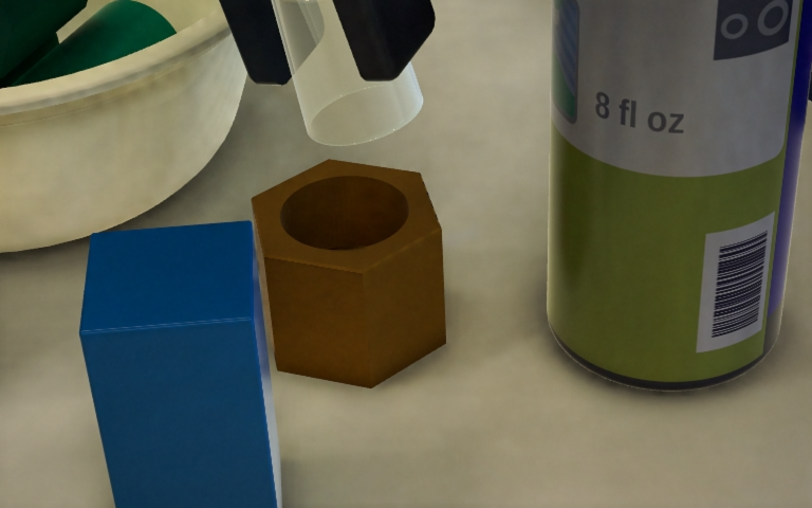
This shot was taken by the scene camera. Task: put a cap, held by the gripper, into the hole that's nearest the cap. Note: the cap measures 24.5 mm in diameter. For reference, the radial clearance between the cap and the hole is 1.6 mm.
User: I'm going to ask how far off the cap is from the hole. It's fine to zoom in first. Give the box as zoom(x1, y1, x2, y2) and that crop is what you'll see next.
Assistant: zoom(50, 0, 520, 470)
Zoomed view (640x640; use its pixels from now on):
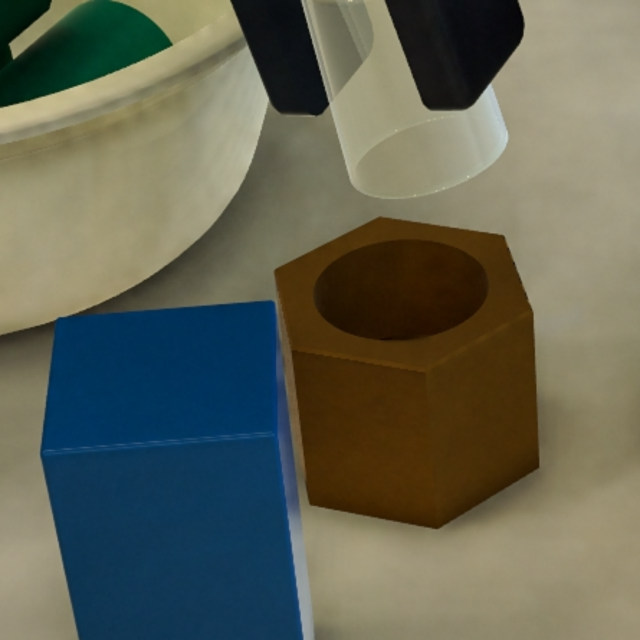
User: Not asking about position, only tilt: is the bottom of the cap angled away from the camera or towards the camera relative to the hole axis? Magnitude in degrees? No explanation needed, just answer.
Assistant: 5° towards
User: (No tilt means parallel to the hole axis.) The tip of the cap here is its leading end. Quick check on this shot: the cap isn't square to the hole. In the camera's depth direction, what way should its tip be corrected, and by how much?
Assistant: Away from the camera, 5°
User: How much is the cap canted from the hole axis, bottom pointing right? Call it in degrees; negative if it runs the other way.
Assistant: 12
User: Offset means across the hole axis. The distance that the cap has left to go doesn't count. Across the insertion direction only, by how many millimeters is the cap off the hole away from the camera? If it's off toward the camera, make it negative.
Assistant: -3 mm
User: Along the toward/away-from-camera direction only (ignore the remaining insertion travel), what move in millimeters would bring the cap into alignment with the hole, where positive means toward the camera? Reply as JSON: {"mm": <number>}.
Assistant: {"mm": -3}
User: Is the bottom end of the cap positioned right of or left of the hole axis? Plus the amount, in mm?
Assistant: 6 mm right
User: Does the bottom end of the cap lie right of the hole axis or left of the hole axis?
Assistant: Right
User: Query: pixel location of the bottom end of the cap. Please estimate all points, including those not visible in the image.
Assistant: (428, 156)
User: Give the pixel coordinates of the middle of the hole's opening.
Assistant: (401, 288)
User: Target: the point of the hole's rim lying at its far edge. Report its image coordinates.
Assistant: (397, 239)
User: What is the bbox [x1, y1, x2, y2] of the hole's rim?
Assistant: [313, 239, 489, 340]
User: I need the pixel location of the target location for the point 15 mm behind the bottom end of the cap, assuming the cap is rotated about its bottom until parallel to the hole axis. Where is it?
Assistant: (422, 67)
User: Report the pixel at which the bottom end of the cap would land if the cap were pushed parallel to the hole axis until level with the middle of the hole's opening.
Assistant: (438, 294)
